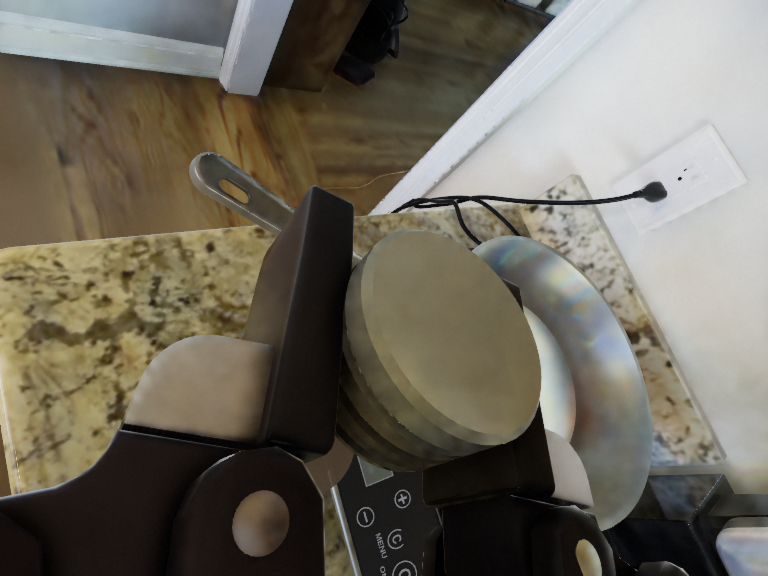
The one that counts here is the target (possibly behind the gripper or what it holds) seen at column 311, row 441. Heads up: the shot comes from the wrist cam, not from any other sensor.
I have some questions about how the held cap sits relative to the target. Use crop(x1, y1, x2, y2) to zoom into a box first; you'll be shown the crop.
crop(140, 196, 520, 576)
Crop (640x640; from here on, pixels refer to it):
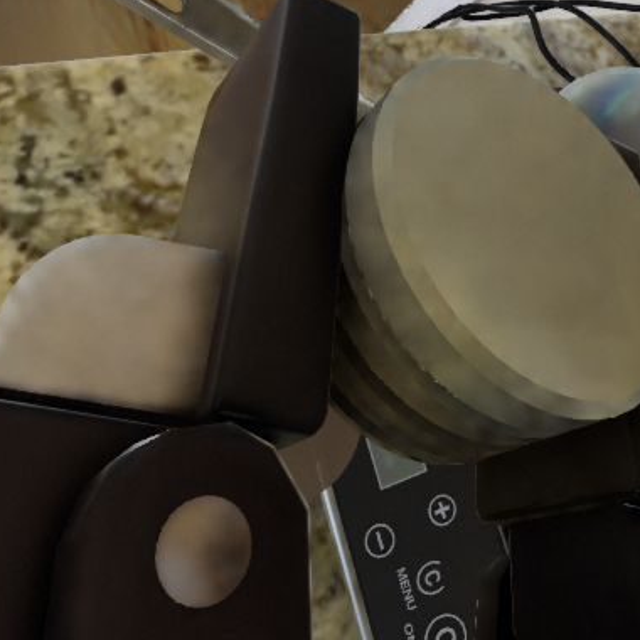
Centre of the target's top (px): (288, 412)
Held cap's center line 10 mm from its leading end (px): (491, 246)
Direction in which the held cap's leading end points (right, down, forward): [-0.56, 0.49, 0.67]
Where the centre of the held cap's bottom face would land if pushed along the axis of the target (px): (249, 362)
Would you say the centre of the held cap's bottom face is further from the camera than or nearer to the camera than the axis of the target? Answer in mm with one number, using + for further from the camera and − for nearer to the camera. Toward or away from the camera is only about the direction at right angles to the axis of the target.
-4.1
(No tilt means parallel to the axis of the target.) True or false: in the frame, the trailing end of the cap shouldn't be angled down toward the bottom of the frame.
False
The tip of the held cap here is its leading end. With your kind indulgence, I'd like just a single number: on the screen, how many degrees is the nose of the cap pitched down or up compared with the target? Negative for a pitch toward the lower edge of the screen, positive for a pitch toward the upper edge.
-7°
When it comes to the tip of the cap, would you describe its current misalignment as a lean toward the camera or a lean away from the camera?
Toward
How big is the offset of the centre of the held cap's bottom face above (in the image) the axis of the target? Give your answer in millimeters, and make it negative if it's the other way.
8.7
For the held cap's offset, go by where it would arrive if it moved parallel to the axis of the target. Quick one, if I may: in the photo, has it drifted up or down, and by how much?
Up, 8.7 mm
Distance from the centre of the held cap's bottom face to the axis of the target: 9.6 mm
